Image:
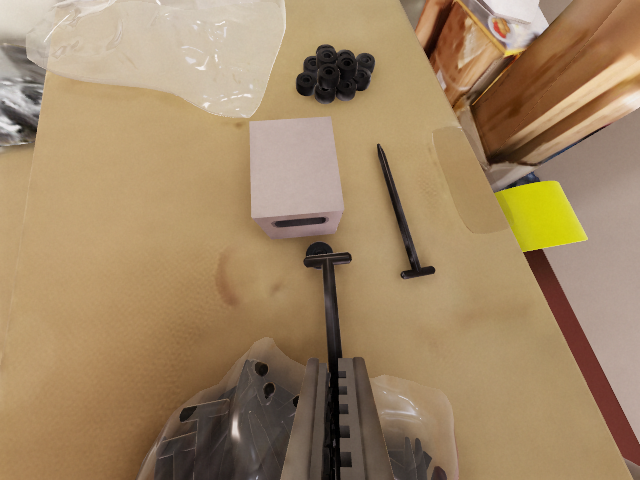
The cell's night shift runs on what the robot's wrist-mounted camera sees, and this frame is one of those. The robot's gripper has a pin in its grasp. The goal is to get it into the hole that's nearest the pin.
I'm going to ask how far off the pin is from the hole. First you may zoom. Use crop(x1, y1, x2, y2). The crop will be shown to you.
crop(140, 130, 490, 480)
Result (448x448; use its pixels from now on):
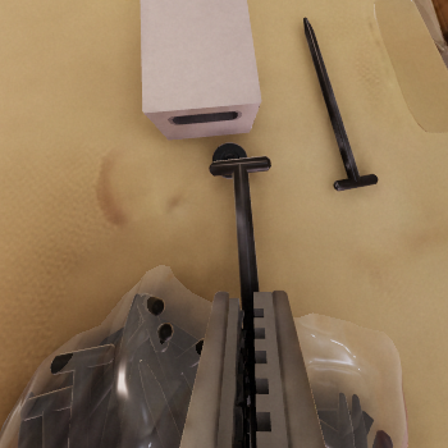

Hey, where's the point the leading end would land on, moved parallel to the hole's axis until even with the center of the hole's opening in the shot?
(233, 108)

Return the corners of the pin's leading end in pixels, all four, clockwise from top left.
(208, 160), (269, 153), (269, 158), (211, 164)

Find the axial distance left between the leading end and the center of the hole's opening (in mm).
17.4

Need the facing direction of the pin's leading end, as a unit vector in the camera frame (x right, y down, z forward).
[-0.06, -0.92, 0.40]

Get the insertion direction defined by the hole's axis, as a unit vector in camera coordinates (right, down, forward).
[-0.11, -0.97, 0.24]

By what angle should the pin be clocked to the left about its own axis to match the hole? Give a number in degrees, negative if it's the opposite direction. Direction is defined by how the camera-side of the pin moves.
-10

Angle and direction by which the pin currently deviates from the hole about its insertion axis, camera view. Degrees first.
10° counterclockwise

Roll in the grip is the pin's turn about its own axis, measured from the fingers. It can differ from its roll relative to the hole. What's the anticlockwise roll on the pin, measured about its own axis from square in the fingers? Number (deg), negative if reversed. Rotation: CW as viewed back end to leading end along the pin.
3

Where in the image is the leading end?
(239, 159)

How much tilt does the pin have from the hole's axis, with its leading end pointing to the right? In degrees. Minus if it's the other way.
2

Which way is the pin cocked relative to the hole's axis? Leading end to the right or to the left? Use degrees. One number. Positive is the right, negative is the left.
2

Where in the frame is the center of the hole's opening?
(205, 118)

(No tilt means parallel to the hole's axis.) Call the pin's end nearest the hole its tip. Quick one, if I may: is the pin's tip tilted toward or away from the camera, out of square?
Away

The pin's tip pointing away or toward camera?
away

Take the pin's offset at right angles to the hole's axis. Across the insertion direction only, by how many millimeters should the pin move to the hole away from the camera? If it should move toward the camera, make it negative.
+6.8 mm
